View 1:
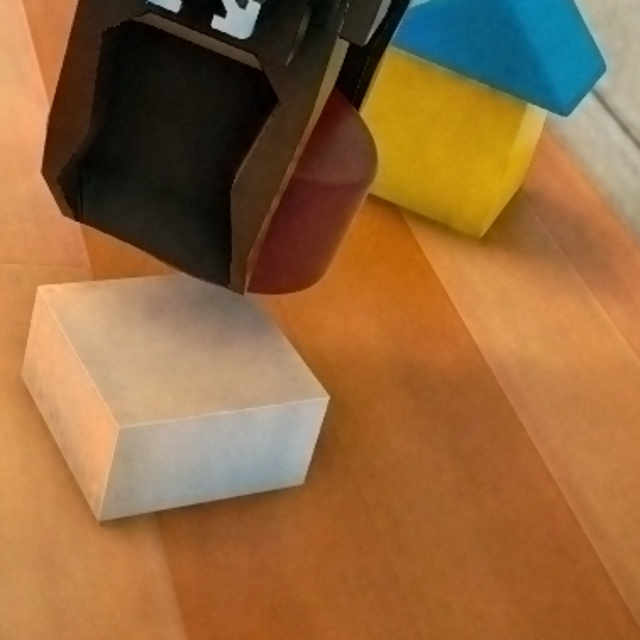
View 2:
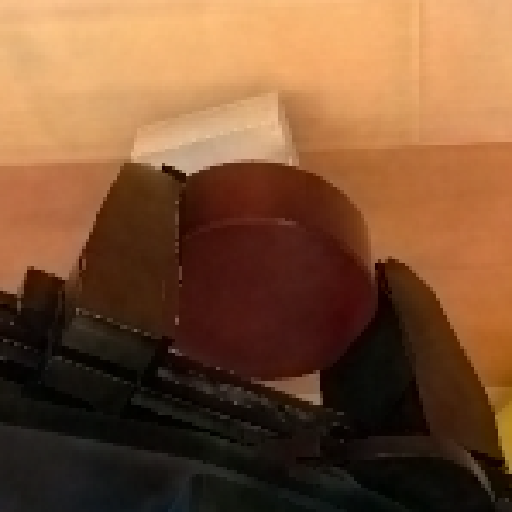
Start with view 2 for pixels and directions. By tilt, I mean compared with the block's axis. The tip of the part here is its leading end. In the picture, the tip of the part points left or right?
right
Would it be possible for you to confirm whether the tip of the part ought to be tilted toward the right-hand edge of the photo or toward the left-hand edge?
It ought to be tilted toward the left-hand edge.
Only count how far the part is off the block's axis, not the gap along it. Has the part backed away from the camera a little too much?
No
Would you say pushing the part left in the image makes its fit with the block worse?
No
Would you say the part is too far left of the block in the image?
No
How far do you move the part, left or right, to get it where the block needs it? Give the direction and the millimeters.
6.5 mm left
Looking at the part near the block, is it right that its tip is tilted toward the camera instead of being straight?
Yes
